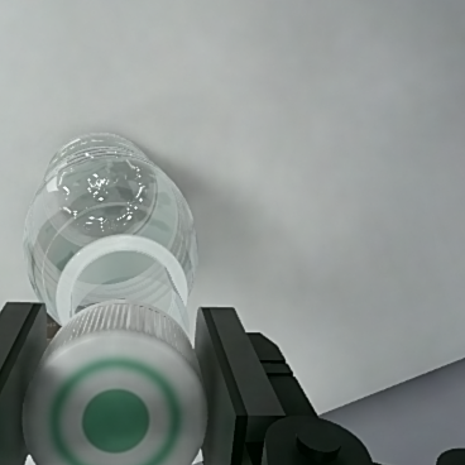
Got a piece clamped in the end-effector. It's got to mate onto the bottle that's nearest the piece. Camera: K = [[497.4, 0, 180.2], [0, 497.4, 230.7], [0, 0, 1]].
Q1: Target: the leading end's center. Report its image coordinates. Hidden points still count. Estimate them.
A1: [121, 372]

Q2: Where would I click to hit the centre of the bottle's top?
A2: [131, 332]

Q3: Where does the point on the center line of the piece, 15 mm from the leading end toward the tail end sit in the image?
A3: [117, 407]

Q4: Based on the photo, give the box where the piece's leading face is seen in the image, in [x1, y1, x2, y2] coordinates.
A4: [44, 298, 196, 444]

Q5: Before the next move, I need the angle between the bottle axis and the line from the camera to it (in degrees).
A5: 27°

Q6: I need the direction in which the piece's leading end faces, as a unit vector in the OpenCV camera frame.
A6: [-0.08, -0.11, 0.99]

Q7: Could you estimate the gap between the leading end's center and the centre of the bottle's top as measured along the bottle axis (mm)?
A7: 7.0 mm

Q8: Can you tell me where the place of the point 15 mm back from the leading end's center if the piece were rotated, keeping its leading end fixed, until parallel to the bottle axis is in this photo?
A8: [128, 419]

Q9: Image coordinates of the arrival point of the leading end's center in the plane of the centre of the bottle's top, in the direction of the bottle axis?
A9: [118, 355]

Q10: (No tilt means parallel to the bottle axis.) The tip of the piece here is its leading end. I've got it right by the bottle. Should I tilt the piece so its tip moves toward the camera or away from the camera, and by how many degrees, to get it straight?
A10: Tip toward the camera, 10°

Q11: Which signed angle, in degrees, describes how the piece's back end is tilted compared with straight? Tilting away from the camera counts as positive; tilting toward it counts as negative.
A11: -10°

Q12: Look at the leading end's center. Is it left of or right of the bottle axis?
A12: Left

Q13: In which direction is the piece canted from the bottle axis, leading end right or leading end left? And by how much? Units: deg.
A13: Right, 6°

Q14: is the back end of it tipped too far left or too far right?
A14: left

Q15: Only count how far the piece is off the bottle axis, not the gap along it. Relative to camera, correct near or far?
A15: Near

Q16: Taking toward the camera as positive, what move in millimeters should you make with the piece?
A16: 4.6 mm
